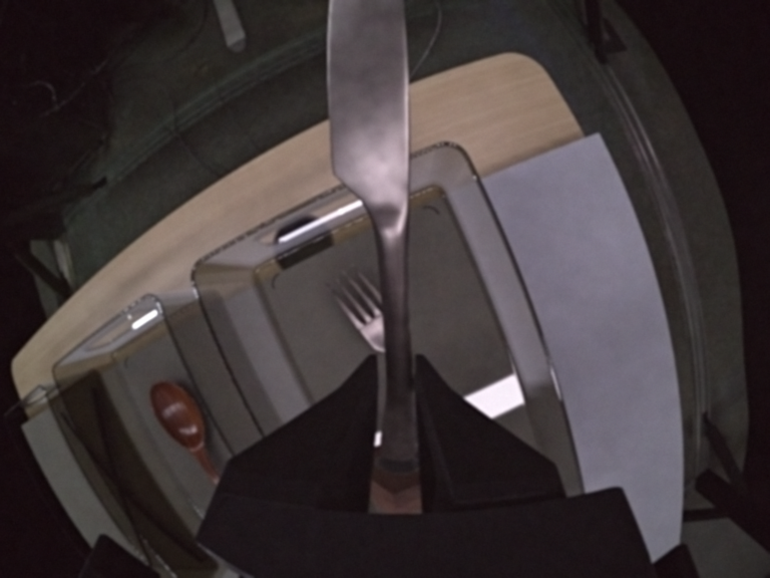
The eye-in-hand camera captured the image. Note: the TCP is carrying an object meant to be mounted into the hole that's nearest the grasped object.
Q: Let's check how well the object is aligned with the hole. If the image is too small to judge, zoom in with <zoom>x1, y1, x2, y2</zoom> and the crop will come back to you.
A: <zoom>320, 370, 450, 500</zoom>
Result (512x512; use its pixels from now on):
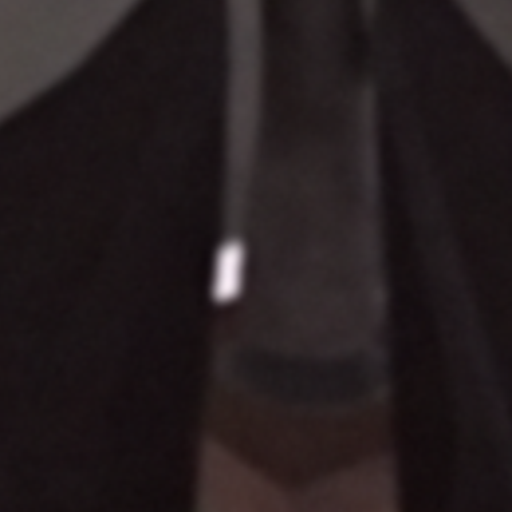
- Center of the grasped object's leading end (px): [308, 351]
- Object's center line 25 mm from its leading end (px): [303, 240]
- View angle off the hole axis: 24.7°
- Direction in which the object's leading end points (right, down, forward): [0.05, 0.86, 0.51]
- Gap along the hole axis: 12.5 mm
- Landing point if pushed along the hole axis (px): [311, 390]
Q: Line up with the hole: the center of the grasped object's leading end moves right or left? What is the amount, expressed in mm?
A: 0.5 mm left
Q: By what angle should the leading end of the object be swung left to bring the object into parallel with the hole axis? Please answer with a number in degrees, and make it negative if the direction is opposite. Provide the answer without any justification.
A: -1.5
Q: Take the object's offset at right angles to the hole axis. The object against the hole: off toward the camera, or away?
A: toward the camera
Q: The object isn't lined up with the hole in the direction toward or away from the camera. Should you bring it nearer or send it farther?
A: Farther
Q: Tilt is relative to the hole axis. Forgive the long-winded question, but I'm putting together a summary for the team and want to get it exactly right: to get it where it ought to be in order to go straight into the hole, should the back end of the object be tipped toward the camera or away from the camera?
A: Toward
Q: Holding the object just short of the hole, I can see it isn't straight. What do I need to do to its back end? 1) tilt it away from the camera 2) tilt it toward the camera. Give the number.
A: 2
